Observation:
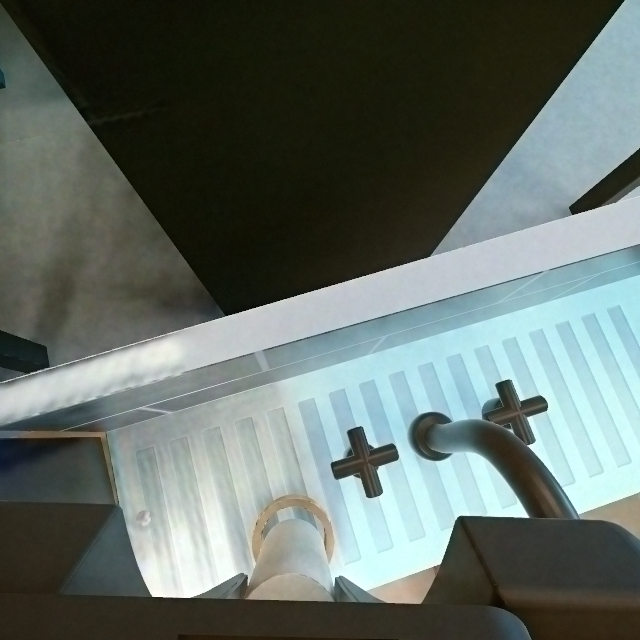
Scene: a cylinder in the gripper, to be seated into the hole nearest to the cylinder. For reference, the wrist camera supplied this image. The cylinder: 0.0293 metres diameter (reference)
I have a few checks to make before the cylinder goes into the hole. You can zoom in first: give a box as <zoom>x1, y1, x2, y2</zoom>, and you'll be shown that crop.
<zoom>220, 460, 370, 610</zoom>
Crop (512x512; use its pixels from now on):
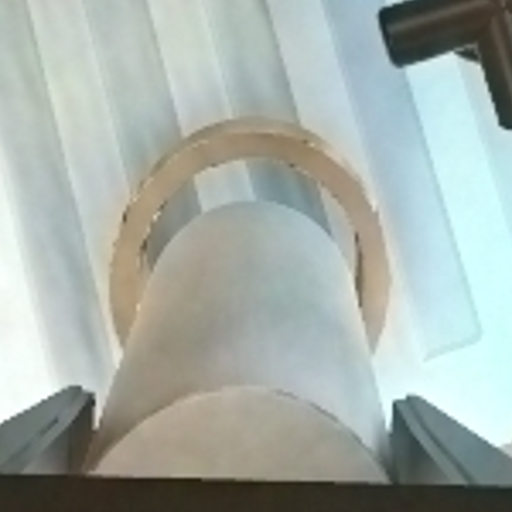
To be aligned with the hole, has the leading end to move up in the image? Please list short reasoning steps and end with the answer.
Leading end at [250, 315], hole at [250, 280]
Gap along the axis ≈ 10.7 mm
Pushed straight in, it lands at [250, 296]
Its miss has a component of 15.5 px down in the image
Scale that way ≈ 7.66 px/mm
Offset = 15.5 / 7.66 = 2.0 mm
Final answer: yes
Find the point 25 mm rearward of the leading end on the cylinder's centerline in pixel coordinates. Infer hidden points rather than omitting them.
[247, 367]
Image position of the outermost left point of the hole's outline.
[136, 282]
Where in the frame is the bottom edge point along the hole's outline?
[248, 408]
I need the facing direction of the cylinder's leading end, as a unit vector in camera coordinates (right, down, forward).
[-0.05, 0.27, 0.96]
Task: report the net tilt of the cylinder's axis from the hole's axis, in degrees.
1
